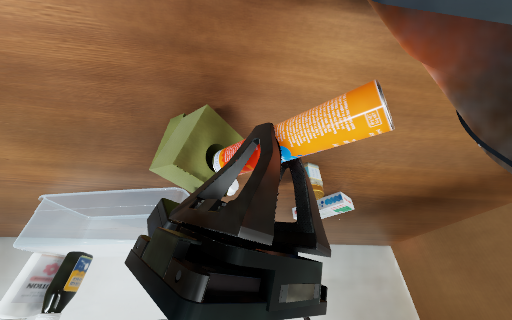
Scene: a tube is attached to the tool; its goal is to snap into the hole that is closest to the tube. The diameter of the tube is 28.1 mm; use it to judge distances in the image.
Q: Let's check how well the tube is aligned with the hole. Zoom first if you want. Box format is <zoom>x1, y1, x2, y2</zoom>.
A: <zoom>180, 80, 330, 230</zoom>
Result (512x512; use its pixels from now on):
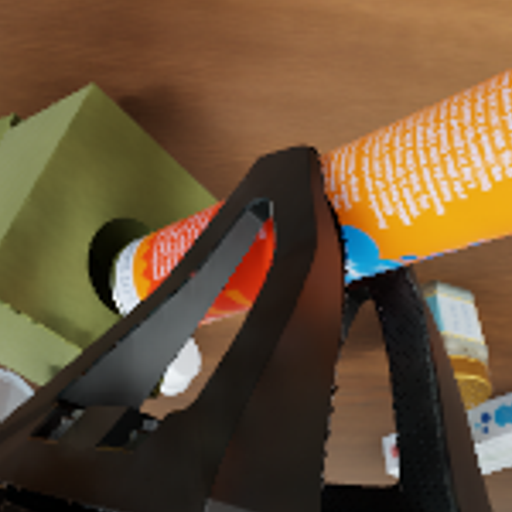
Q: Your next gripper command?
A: Tilt the tube's rear end 7° down in the image, pivoting on its leading end. Shift the tube 6.9 mm up in the image. Then slide it straight in.
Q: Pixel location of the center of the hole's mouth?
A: (130, 267)
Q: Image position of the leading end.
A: (152, 287)
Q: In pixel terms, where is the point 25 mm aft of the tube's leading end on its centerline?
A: (213, 264)
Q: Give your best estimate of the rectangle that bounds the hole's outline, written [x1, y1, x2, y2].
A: [87, 217, 169, 317]
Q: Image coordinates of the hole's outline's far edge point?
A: (168, 260)
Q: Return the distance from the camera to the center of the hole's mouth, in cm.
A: 18.4 cm
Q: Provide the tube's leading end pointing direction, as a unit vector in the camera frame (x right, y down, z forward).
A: [-0.74, 0.25, 0.62]
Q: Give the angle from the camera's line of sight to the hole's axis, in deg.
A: 38
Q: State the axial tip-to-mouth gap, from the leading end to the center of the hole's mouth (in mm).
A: 7.1
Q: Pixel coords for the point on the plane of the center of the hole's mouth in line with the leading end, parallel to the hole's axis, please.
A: (136, 290)
